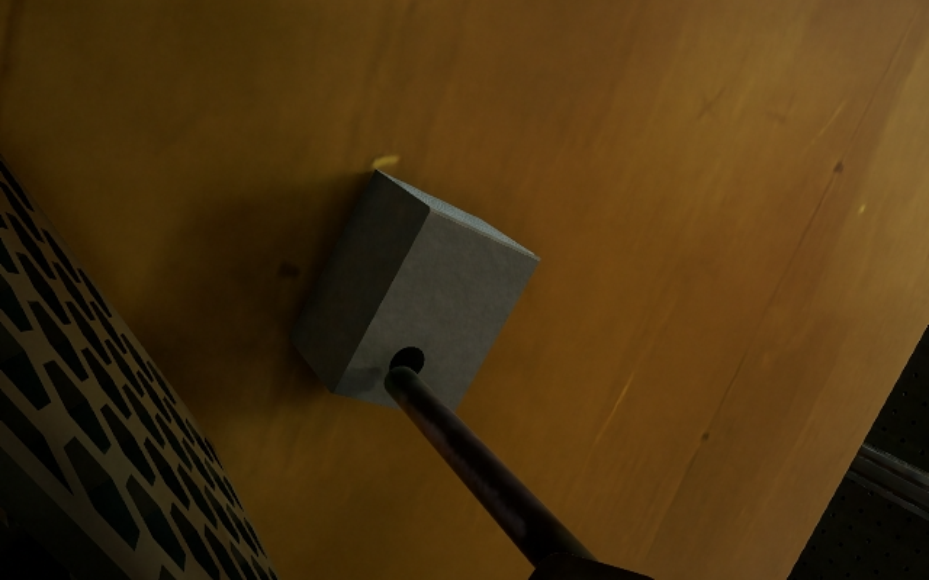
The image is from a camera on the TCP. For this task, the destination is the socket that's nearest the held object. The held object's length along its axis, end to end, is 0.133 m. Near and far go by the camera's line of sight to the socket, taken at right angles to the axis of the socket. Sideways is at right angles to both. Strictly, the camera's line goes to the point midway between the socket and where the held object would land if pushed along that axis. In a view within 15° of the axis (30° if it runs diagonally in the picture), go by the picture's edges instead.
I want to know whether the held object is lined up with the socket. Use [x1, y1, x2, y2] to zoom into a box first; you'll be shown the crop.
[340, 300, 490, 450]
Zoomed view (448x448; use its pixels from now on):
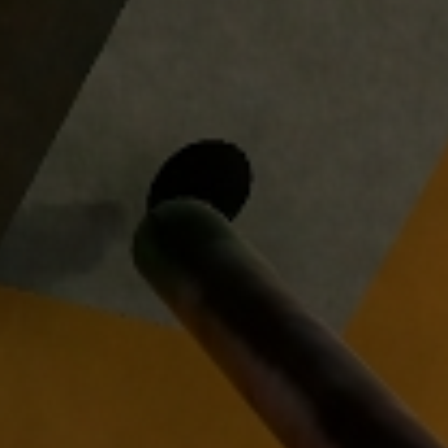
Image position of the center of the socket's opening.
(200, 190)
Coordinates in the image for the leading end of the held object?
(172, 236)
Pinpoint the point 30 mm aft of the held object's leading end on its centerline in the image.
(293, 372)
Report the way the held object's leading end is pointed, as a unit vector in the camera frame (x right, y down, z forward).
[-0.39, -0.26, 0.88]
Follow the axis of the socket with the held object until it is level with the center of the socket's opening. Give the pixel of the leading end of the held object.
(153, 215)
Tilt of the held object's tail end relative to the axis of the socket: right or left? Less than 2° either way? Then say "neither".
neither
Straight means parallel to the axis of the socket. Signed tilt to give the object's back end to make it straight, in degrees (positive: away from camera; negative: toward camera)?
+14°
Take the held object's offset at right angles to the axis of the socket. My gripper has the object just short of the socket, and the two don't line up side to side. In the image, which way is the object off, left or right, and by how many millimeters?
Left, 5 mm
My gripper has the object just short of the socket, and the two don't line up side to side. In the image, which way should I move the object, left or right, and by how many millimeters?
Right, 5 mm
